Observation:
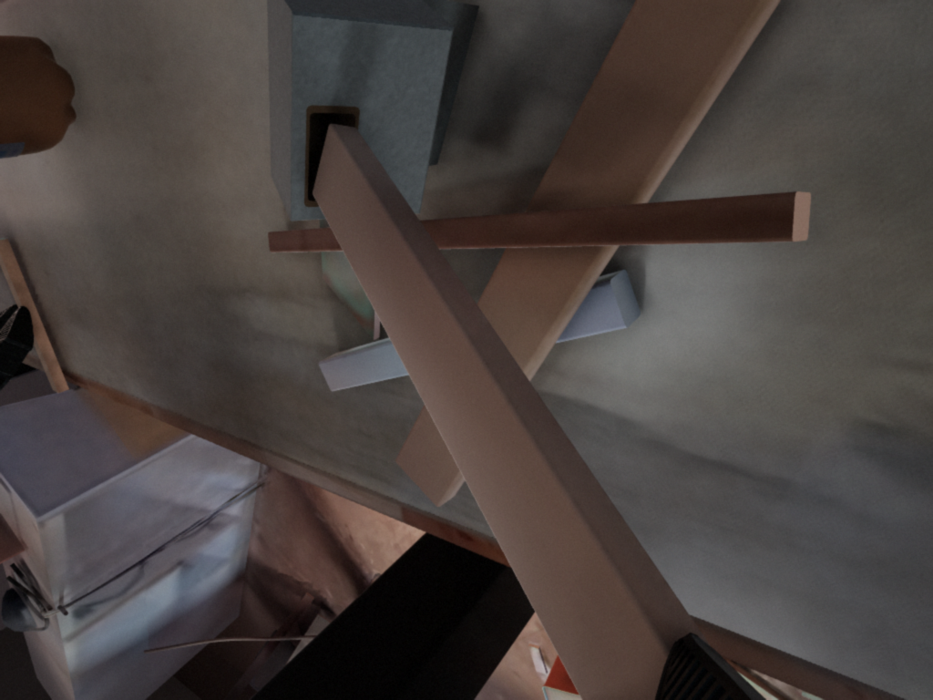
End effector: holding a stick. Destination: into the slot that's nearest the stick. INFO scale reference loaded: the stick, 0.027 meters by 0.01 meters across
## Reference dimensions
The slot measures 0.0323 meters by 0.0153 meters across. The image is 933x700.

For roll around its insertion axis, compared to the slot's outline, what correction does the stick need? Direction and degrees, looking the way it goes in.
Counterclockwise 10°

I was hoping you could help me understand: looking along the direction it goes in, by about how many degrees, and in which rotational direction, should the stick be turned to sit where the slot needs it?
10° counterclockwise

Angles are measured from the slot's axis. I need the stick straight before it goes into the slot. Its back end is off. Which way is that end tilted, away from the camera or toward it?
Away from the camera.
